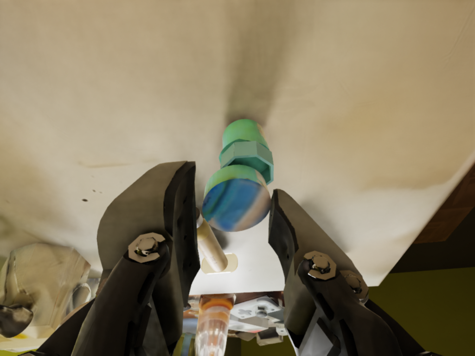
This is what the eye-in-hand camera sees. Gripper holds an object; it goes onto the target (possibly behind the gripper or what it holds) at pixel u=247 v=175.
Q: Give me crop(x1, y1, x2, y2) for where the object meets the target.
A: crop(170, 140, 290, 260)
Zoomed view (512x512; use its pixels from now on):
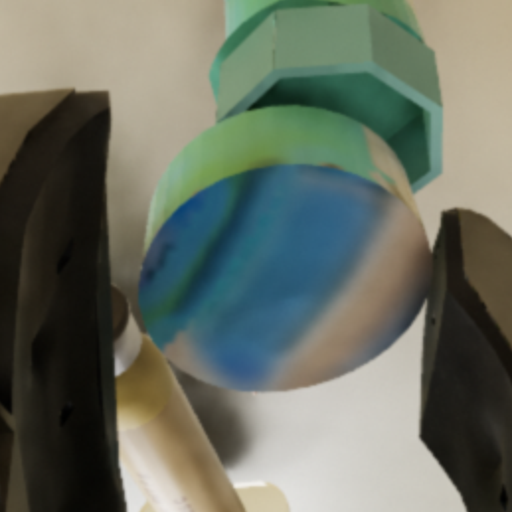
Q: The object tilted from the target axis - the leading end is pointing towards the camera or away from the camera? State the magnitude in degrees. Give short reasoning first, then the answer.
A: If it were straight, the object would be seen about 50° from end-on
It's seen about 34° from end-on
Its rear end leans 50 - 34 = 16° towards the camera, so its leading end points away from the camera
Answer: 16° away
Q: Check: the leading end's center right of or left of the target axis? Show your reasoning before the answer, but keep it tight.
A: Leading end at (278, 222), target at (331, 150)
Gap along the axis ≈ 6.1 mm
Pushed straight on, it lands at (279, 184)
Its miss has a component of 52.5 px left
Scale that way ≈ 8.28 px/mm
Offset = 52.5 / 8.28 = 6.3 mm
Answer: Left
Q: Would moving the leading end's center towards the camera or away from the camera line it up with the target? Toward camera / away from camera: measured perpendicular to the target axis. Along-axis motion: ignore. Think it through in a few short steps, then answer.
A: Leading end at (278, 222), target at (331, 150)
Gap along the axis ≈ 6.1 mm
Pushed straight on, it lands at (279, 184)
Its miss has a component of 32.6 px away from the camera
Scale that way ≈ 5.65 px/mm
Offset = 32.6 / 5.65 = 5.8 mm
Answer: Towards
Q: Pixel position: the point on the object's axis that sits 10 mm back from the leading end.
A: (278, 273)
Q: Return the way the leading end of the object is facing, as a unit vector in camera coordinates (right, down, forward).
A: [-0.01, -0.52, 0.86]
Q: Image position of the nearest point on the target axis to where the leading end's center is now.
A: (332, 189)
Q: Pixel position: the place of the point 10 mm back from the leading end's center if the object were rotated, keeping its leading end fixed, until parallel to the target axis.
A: (277, 290)
